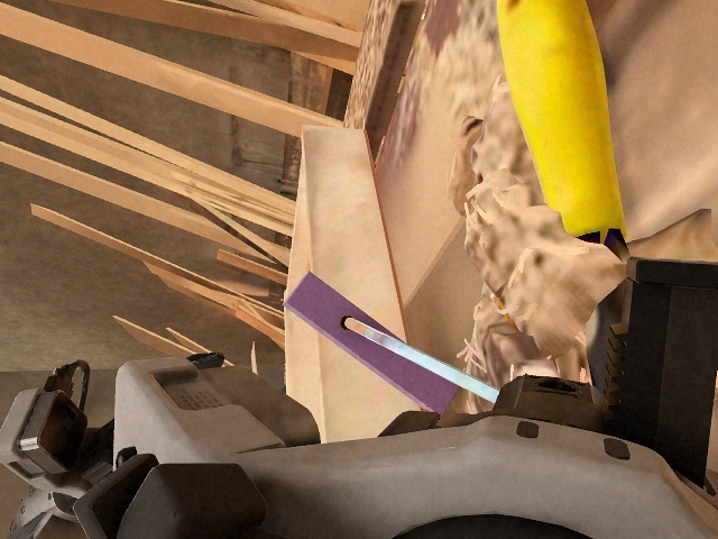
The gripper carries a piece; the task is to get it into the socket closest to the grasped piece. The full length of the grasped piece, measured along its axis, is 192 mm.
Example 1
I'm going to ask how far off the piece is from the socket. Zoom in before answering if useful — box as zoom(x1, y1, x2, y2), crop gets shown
zoom(280, 270, 400, 390)
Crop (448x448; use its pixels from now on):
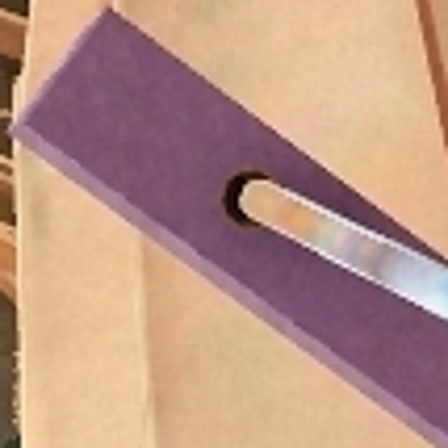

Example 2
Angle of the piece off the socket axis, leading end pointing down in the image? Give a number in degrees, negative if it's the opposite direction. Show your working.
Leading end at [254, 196]
50 mm back along its center line: [392, 266]
If it were straight, that would be at [325, 191]
The difference has a component of 74.2 px down in the image
At about 7.28 px/mm, that's 74.2 / 7.28 = 10.2 mm
Its rear end leans asin(10.2 / 50) = 12° that way, so its leading end points up in the image
Answer: -12

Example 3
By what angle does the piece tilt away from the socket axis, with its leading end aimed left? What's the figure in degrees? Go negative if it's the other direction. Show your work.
Leading end at [254, 196]
50 mm back along its center line: [392, 266]
If it were straight, that would be at [325, 191]
The difference has a component of 70.6 px right
At about 6.98 px/mm, that's 70.6 / 6.98 = 10.1 mm
Its rear end leans asin(10.1 / 50) = 12° that way, so its leading end points left
Answer: 12
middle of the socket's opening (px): [251, 198]
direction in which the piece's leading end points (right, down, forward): [-0.41, -0.09, 0.91]

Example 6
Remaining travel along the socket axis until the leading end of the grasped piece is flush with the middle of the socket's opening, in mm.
Unclear when looking along the axis: about 0 to 24 mm. A look from the side would help.
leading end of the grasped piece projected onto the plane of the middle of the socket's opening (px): [253, 196]
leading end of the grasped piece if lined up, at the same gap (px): [252, 198]
